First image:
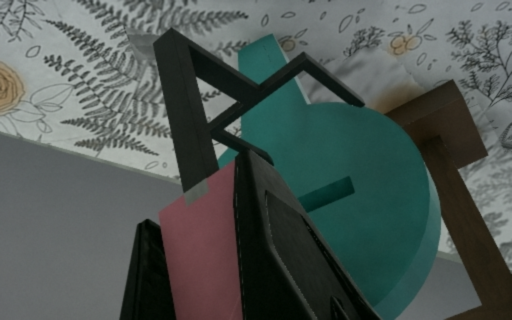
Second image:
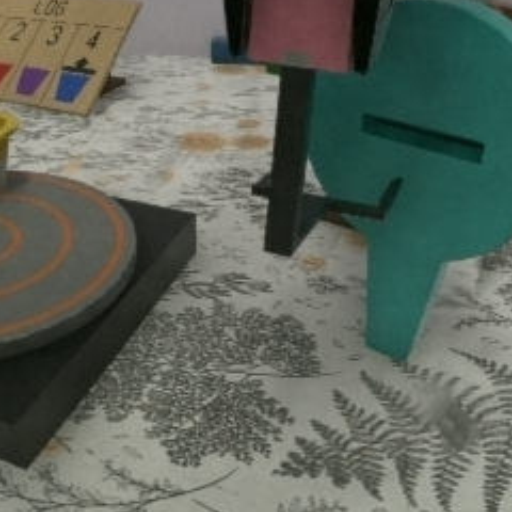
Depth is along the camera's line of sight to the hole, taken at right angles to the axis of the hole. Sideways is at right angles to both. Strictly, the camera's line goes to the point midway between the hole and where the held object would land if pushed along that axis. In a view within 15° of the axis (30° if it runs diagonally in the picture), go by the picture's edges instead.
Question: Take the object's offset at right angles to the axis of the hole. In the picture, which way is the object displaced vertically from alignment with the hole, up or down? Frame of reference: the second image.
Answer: Down

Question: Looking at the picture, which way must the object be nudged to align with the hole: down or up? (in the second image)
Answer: Up

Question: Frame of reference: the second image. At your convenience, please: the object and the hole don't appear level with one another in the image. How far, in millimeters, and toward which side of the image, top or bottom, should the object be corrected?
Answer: Toward the top, 11.1 mm

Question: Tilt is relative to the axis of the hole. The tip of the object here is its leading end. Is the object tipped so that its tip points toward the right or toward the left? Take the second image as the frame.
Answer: Its tip points toward the left.

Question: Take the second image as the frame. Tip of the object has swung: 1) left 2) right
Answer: 1

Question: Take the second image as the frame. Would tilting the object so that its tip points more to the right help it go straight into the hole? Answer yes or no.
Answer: yes

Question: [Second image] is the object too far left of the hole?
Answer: yes

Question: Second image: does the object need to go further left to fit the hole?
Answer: no

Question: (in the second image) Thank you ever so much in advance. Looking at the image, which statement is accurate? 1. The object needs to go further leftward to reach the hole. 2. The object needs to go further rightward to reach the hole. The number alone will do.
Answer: 2

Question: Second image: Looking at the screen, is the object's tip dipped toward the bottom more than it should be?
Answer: Yes

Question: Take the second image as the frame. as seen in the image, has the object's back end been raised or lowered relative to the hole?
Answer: it's been raised.
